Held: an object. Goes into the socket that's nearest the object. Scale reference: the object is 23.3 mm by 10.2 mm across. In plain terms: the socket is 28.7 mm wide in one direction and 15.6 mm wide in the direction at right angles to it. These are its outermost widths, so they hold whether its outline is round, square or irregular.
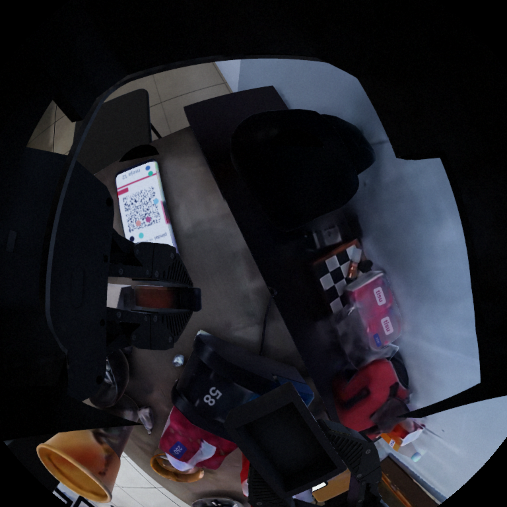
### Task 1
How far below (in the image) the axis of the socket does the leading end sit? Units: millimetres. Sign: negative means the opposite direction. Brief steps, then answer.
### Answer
Leading end at [136, 295], socket at [127, 306]
Gap along the axis ≈ 4.5 mm
Pushed straight in, it lands at [133, 295]
Its miss has a component of 11.9 px toward the top of the picture
Scale that way ≈ 0.92 px/mm
Offset = 11.9 / 0.92 = 12.9 mm
Answer: -12.9
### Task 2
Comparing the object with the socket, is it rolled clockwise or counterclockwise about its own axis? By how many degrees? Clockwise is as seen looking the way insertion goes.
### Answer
Clockwise, 1°
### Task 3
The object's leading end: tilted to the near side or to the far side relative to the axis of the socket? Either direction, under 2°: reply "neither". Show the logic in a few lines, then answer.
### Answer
If it were straight, the object would be seen about 66° from end-on
It's seen about 46° from end-on
Its back end leans 66 - 46 = 20° to the near side, so its leading end points to the far side
Answer: Far side
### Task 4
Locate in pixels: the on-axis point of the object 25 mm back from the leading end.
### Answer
[153, 296]
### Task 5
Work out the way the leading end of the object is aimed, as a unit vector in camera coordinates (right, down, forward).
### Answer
[-0.97, 0.05, 0.23]
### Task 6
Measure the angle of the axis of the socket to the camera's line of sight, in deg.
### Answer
64°
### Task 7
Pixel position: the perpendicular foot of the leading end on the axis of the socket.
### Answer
[130, 307]
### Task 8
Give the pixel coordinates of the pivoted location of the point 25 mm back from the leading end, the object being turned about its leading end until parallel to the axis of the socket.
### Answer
[157, 297]
